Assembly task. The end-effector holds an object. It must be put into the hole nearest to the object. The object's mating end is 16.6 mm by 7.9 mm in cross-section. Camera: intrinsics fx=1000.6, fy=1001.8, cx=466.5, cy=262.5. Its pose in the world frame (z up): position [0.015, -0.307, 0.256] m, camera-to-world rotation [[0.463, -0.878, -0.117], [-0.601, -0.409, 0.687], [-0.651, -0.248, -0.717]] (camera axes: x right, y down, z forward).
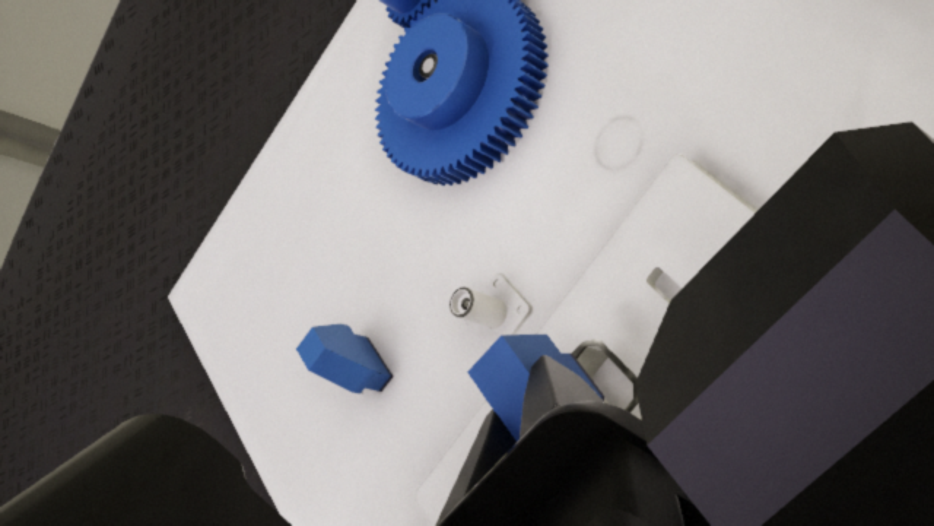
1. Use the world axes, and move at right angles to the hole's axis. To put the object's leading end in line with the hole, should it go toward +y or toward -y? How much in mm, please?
5.6 mm +y
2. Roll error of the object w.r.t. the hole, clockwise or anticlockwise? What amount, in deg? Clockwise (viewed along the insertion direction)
10° clockwise
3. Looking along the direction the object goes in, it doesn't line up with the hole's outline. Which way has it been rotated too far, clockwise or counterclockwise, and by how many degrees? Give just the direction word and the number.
clockwise 10
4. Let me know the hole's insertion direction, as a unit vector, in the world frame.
[0.00, 0.00, -1.00]
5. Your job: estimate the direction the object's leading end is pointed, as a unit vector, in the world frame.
[0.15, 0.17, -0.97]
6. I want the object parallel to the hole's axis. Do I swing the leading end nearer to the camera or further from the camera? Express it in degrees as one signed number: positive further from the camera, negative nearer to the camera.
-7
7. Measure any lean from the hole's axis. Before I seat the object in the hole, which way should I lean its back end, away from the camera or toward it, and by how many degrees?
Away from the camera, by 7 degrees.
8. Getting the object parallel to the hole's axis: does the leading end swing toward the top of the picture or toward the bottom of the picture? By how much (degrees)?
11° down
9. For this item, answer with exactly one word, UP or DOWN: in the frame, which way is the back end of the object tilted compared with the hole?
DOWN
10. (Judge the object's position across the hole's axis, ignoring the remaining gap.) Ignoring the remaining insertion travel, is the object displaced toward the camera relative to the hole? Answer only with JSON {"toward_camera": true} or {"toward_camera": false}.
{"toward_camera": true}
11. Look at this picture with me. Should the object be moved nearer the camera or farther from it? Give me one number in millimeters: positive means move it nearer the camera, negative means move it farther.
-5.1 mm
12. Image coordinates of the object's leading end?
(576, 385)
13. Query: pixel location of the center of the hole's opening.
(600, 382)
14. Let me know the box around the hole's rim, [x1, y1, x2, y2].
[564, 345, 633, 426]
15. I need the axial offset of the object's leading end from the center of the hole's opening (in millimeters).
15.9
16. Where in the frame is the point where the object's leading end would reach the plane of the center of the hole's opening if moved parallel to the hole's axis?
(614, 396)
